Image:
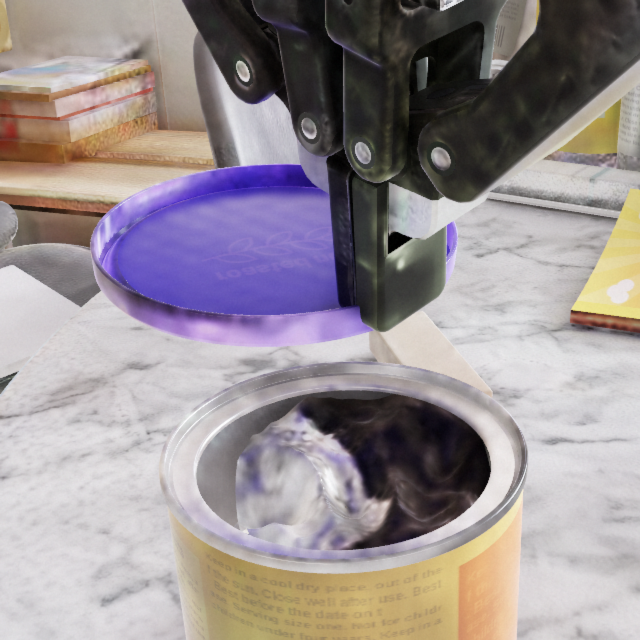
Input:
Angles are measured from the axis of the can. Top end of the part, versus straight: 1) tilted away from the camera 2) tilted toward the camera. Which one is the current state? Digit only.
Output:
2
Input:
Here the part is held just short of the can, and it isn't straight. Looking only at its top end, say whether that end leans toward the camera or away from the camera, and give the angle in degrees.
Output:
Toward the camera, 5°
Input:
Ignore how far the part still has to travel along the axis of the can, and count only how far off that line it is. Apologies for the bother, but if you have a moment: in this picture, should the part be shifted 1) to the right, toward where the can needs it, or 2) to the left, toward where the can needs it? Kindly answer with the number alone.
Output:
1
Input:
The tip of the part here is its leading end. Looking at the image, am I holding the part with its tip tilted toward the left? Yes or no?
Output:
Yes
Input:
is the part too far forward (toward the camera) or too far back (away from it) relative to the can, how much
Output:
too far back, 25 mm
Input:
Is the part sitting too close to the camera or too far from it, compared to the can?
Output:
Too far
